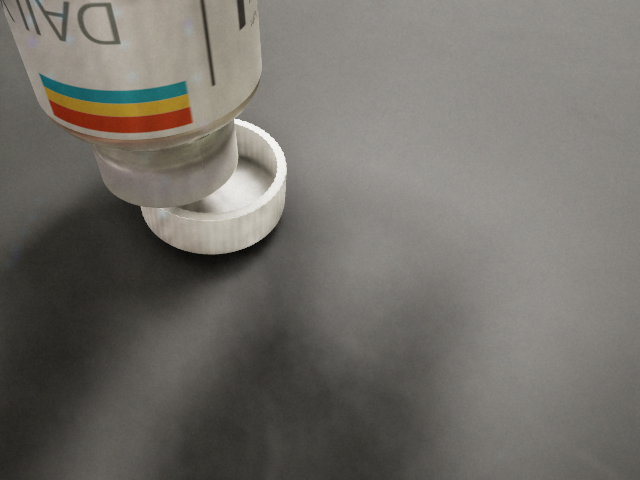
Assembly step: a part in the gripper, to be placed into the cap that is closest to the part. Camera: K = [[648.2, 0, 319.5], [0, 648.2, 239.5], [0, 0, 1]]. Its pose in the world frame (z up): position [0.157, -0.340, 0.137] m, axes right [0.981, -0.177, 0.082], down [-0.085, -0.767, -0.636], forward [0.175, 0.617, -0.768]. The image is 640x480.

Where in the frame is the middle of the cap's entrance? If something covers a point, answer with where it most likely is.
[211, 164]
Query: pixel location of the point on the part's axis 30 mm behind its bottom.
[148, 57]
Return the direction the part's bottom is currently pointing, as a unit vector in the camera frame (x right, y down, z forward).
[-0.01, 0.67, 0.74]
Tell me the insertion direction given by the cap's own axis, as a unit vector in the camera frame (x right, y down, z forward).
[-0.08, 0.64, 0.77]
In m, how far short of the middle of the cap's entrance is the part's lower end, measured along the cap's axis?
0.003 m
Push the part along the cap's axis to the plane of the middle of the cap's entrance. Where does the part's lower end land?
[171, 168]
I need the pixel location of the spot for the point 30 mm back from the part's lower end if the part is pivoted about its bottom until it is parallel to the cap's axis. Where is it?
[157, 61]
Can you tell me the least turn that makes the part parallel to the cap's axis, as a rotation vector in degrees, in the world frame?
[3, 4, 0]
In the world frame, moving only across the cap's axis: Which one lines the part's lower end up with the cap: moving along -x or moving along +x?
+x
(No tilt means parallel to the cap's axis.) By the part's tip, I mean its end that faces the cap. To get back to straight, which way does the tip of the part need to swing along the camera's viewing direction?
Away from the camera
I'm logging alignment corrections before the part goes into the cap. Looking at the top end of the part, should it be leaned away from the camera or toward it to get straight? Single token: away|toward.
toward
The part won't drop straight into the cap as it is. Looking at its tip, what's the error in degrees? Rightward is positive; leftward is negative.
+3.8°
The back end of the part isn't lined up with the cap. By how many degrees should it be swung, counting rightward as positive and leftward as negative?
+3.8°
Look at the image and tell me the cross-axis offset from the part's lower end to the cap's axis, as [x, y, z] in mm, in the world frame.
[10.4, 0.9, 0.0]
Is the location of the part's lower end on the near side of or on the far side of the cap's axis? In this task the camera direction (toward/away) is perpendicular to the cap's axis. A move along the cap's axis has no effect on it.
near side
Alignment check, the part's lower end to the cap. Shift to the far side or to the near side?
far side
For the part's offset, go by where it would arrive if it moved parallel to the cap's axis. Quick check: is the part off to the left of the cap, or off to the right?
It's off to the left.
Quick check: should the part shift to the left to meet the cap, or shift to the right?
It should shift to the right.
